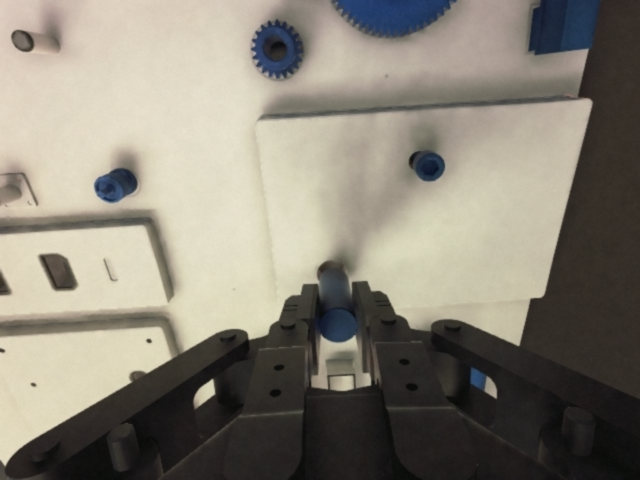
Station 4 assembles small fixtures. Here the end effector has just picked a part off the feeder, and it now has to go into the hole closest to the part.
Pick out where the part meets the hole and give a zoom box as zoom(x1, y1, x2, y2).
zoom(270, 240, 420, 390)
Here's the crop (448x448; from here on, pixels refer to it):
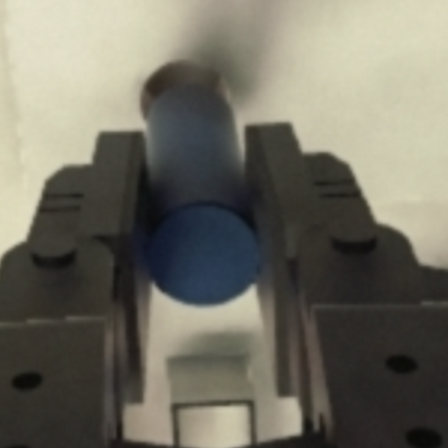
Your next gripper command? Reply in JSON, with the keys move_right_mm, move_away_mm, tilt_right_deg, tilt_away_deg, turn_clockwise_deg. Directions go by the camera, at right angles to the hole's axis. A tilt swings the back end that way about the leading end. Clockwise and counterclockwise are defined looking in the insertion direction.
{"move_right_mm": -0.6, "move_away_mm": -1.9, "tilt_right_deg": 0, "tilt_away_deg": 11, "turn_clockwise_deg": 0}
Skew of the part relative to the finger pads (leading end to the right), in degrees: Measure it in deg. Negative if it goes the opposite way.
-0.9
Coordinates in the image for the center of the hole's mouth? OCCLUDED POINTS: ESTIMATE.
(185, 102)
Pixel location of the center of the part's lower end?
(191, 124)
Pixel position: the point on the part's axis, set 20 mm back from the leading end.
(195, 168)
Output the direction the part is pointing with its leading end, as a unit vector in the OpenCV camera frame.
[0.00, -0.24, 0.97]
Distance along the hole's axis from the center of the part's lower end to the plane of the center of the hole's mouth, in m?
0.0047 m
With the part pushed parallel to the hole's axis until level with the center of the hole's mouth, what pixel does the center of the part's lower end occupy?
(189, 110)
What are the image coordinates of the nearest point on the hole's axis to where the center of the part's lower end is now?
(186, 115)
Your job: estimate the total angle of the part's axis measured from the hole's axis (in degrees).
11.0
